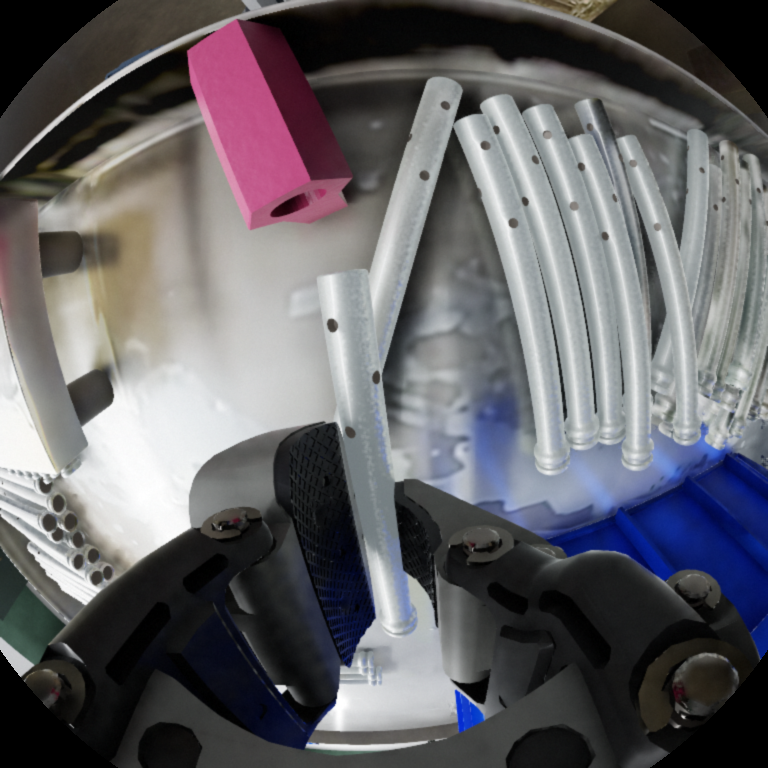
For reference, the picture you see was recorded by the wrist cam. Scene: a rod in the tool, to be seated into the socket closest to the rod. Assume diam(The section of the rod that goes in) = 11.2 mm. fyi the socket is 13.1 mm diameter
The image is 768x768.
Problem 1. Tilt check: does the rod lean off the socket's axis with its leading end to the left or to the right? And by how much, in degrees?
16° right
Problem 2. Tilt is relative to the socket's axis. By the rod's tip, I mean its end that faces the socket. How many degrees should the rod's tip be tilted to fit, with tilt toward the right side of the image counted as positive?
-16°
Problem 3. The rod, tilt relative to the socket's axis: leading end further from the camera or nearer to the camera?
further
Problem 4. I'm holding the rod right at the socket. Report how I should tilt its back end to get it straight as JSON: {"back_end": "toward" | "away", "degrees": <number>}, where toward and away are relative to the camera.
{"back_end": "away", "degrees": 3}
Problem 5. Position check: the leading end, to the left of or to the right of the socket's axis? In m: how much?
0.0025 m right
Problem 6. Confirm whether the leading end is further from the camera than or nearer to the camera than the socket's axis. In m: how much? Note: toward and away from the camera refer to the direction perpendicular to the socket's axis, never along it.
0.0003 m further
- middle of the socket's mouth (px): (298, 203)
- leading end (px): (342, 272)
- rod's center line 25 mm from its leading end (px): (357, 382)
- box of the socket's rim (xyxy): [270, 188, 326, 217]
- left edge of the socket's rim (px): (270, 216)
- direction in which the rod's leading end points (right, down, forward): [-0.12, -0.95, -0.30]
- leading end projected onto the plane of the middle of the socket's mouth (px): (309, 198)
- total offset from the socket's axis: 0.0025 m
